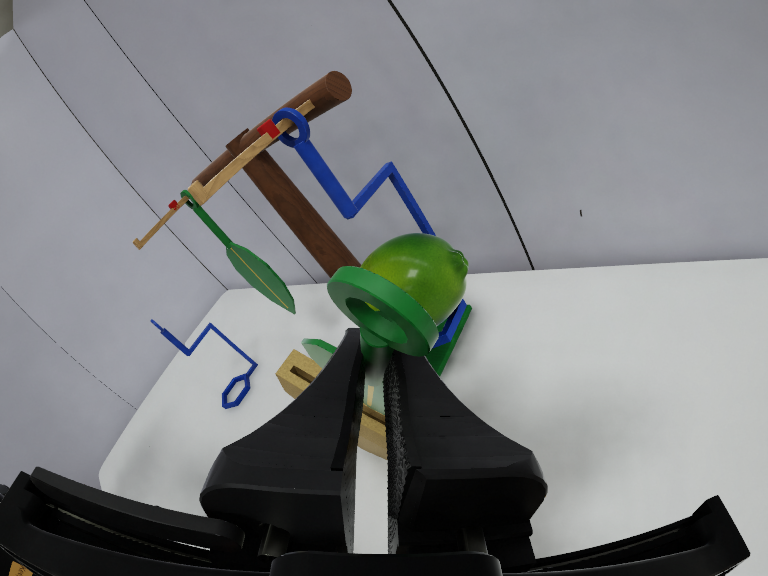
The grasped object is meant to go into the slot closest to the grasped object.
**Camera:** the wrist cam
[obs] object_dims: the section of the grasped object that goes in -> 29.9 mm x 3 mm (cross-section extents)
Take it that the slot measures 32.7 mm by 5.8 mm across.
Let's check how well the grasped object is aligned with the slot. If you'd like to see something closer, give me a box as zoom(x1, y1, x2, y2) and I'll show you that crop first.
zoom(290, 280, 470, 460)
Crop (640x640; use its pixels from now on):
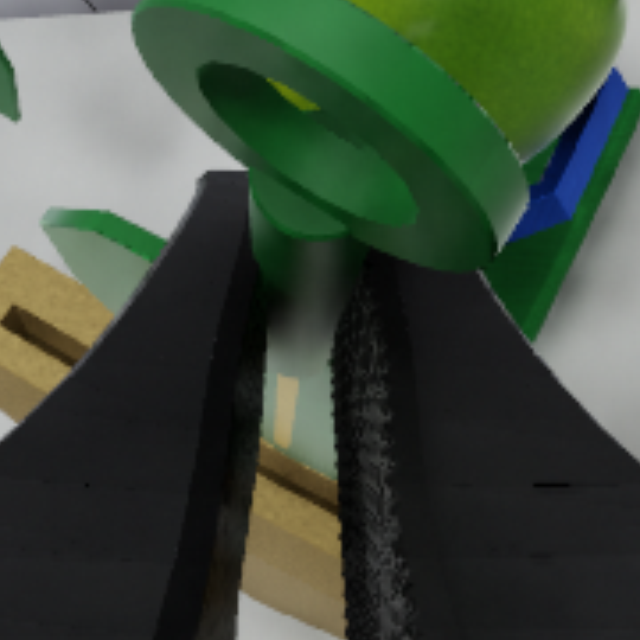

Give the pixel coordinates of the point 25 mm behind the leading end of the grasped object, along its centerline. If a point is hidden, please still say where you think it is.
(287, 431)

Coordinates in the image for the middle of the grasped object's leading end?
(285, 446)

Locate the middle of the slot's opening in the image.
(283, 471)

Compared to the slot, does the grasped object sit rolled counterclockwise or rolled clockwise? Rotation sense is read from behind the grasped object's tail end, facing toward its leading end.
clockwise

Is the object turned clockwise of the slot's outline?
Yes.

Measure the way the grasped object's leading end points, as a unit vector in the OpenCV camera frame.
[-0.05, 0.40, 0.91]

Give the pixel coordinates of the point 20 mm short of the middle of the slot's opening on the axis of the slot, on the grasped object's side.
(284, 439)

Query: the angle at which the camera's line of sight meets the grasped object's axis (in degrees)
6 deg

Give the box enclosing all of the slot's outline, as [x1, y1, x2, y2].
[202, 419, 366, 524]

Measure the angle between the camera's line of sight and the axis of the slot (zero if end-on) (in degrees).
17 deg

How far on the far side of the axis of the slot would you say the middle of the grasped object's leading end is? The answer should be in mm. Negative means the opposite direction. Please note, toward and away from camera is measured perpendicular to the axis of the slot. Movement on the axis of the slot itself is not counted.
2.5

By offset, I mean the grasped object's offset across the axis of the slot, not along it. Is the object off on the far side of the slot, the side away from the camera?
Yes

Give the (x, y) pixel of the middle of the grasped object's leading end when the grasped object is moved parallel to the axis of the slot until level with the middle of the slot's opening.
(285, 459)

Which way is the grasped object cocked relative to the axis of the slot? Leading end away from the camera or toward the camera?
away
